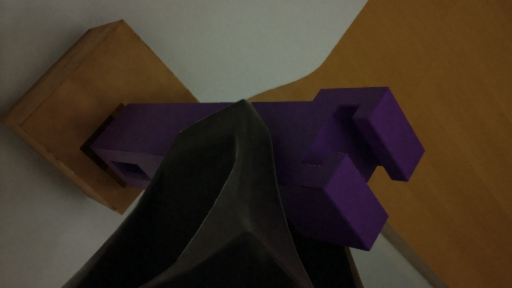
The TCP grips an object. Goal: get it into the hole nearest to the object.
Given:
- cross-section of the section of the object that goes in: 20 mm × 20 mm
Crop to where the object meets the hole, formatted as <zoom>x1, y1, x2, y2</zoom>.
<zoom>10, 60, 190, 240</zoom>
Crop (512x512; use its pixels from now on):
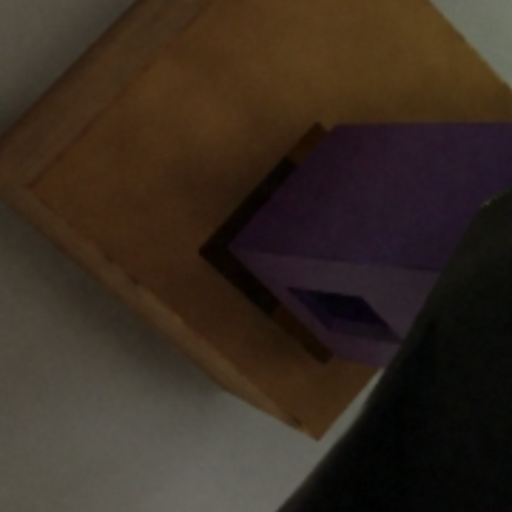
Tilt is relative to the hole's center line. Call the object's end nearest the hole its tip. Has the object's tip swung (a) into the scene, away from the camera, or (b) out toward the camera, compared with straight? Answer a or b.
b
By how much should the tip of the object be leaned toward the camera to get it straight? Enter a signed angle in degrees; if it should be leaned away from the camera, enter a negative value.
-8°
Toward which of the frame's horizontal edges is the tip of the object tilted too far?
Toward the bottom edge
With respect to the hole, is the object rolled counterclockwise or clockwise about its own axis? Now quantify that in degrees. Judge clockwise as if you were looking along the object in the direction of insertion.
clockwise, 2°
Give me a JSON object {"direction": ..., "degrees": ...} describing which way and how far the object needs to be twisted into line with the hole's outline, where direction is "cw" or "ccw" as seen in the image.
{"direction": "ccw", "degrees": 2}
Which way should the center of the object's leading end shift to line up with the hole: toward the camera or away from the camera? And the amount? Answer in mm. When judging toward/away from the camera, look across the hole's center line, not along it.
toward, 0.2 mm
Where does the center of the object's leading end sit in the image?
[330, 241]
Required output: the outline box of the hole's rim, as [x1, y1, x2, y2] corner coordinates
[196, 120, 435, 366]
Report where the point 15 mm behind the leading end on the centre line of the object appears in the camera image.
[396, 247]
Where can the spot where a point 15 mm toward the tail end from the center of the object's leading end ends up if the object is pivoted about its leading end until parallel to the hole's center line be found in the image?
[376, 252]
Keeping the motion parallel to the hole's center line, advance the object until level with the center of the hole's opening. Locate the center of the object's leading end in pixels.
[323, 239]
